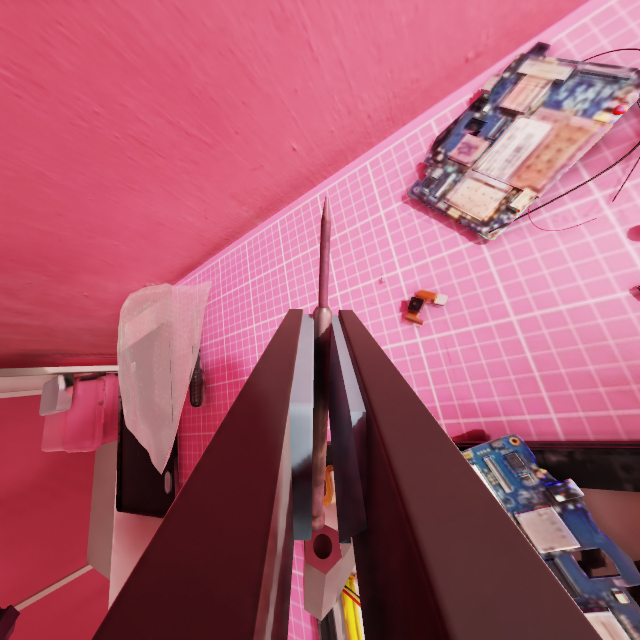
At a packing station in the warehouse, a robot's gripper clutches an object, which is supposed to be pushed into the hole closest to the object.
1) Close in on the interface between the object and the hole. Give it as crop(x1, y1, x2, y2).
crop(220, 440, 420, 640)
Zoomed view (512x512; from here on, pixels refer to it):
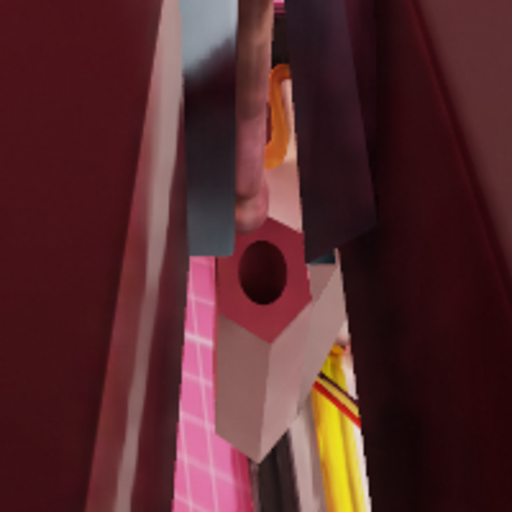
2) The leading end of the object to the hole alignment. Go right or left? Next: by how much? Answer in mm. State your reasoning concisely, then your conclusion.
Leading end at (242, 206), hole at (262, 271)
Gap along the axis ≈ 28.9 mm
Pushed straight in, it lands at (237, 309)
Its miss has a component of 23.0 px left
Scale that way ≈ 5.91 px/mm
Offset = 23.0 / 5.91 = 3.9 mm
So: right, 3.9 mm
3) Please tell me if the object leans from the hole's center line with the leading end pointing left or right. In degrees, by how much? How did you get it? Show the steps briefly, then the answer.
Leading end at (242, 206)
30 mm back along its center line: (248, 50)
If it were straight, that would be at (250, 67)
The difference has a component of 3.6 px left
At about 7.74 px/mm, that's 3.6 / 7.74 = 0.5 mm
Its back end leans asin(0.5 / 30) = 1° that way, so its leading end points right
So: right, 1°
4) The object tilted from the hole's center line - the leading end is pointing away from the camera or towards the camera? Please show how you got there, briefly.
Leading end at (242, 206)
30 mm back along its center line: (248, 50)
If it were straight, that would be at (250, 67)
The difference has a component of 16.6 px away from the camera
At about 7.47 px/mm, that's 16.6 / 7.47 = 2.2 mm
Its back end leans asin(2.2 / 30) = 4° that way, so its leading end points towards the camera
So: towards
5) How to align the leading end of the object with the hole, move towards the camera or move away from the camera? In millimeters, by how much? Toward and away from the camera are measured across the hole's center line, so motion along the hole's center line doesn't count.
away, 5.3 mm
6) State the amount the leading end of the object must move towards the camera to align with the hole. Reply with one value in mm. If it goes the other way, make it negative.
-5.3
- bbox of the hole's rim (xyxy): [238, 240, 287, 304]
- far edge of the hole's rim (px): (264, 240)
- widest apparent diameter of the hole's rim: 65 px
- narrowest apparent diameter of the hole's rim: 49 px
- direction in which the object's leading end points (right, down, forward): [-0.03, 0.95, 0.30]
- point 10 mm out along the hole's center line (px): (265, 238)
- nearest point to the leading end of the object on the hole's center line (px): (271, 169)
